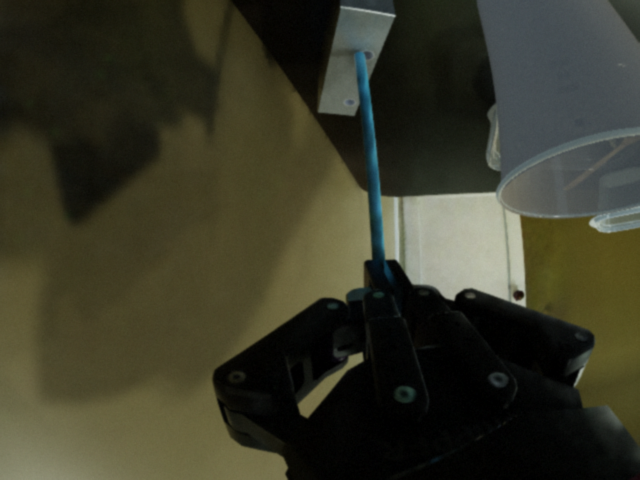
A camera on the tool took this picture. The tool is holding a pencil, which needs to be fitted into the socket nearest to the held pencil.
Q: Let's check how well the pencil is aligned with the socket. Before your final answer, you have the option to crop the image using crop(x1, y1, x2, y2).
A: crop(330, 10, 430, 110)
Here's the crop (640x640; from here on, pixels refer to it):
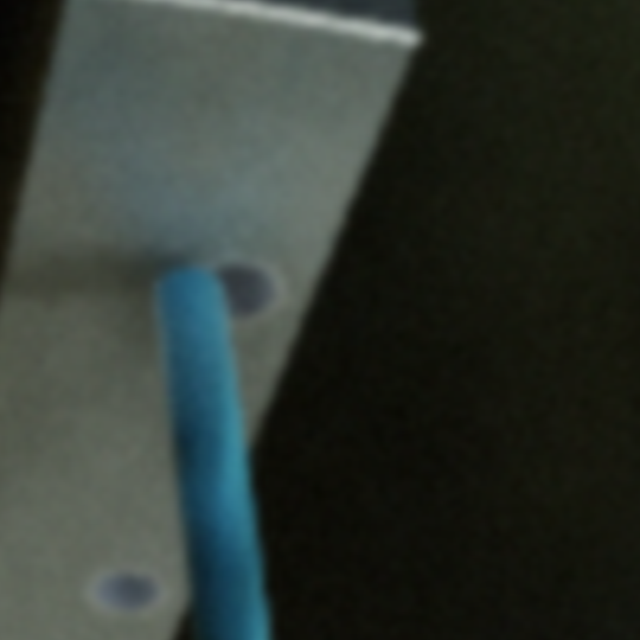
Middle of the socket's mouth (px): (235, 291)
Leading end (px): (187, 283)
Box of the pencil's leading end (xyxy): [153, 262, 221, 303]
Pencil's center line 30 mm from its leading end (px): (217, 523)
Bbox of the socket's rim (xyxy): [193, 264, 276, 318]
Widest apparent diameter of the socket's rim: 83 px
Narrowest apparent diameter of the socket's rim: 54 px
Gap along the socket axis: 0.001 m
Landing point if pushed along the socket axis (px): (187, 274)
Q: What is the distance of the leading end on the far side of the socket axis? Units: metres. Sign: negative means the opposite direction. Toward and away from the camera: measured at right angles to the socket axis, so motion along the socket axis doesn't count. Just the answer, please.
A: -0.003
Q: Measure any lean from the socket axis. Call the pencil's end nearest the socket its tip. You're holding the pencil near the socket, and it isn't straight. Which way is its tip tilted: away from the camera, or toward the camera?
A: toward
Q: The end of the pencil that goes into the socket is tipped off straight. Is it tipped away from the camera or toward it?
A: toward
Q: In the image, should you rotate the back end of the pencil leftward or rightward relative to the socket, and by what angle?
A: Leftward, 3°
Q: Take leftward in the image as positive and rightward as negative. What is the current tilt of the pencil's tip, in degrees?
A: 3°
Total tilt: 6°
